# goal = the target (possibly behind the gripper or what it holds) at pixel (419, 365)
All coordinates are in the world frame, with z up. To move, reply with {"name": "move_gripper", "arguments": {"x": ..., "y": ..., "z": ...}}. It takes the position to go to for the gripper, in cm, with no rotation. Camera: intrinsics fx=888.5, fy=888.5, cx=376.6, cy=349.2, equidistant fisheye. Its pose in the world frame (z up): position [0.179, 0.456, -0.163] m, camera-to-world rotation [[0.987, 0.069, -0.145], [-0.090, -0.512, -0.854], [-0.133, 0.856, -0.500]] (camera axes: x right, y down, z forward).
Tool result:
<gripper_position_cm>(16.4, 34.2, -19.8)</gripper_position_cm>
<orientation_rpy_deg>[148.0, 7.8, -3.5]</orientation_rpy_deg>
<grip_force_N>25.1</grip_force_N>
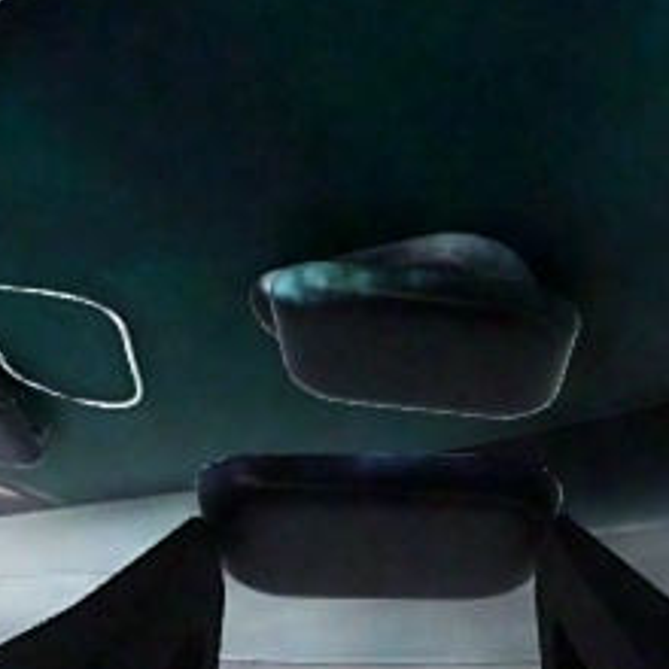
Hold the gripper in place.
{"name": "move_gripper", "arguments": {"x": 16.4, "y": 34.2, "z": -19.8}}
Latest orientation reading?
[148.0, 7.8, -3.5]
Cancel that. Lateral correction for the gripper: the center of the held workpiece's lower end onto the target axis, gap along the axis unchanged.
{"name": "move_gripper", "arguments": {"x": 16.6, "y": 33.6, "z": -19.8}}
